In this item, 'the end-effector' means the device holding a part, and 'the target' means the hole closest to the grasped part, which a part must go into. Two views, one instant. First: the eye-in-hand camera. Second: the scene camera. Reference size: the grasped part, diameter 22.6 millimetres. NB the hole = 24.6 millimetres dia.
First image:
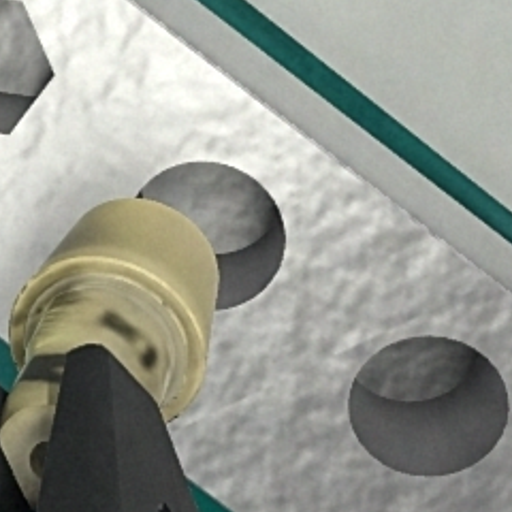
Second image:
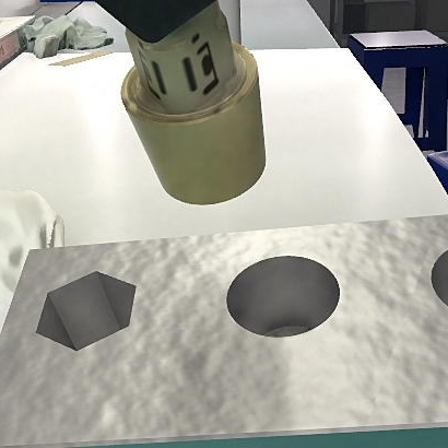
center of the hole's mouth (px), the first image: (204, 237)
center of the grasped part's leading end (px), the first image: (140, 269)
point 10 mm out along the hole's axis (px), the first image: (201, 261)
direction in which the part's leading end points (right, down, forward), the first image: [0.24, -0.34, 0.91]
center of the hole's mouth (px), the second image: (282, 294)
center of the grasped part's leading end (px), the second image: (212, 166)
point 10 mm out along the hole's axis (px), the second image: (278, 260)
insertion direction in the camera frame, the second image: [0.12, 0.67, 0.74]
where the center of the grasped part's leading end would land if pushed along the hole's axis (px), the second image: (237, 290)
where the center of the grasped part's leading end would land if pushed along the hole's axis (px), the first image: (162, 187)
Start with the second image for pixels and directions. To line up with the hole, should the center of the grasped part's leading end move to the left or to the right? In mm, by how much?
9.5 mm right
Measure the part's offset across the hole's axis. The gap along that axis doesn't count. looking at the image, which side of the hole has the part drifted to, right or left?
left
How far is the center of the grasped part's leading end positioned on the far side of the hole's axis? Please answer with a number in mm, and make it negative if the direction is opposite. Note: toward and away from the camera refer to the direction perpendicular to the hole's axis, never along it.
+3.4
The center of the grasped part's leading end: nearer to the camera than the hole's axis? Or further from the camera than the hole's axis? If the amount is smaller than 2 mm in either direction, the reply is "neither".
further
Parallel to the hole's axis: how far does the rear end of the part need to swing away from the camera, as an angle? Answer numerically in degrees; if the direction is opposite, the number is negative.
+7
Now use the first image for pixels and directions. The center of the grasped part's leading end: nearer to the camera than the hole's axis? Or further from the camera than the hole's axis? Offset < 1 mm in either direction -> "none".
nearer
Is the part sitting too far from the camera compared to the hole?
No
